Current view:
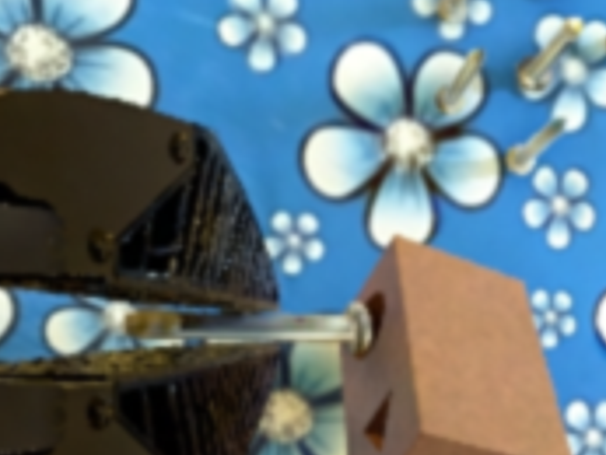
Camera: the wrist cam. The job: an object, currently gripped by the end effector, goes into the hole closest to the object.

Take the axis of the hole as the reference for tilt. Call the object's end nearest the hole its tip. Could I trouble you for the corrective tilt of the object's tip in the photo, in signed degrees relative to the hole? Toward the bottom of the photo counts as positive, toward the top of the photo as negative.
+15°

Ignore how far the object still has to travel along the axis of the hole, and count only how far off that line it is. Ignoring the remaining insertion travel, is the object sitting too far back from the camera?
No.

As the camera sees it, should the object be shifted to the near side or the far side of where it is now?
the far side
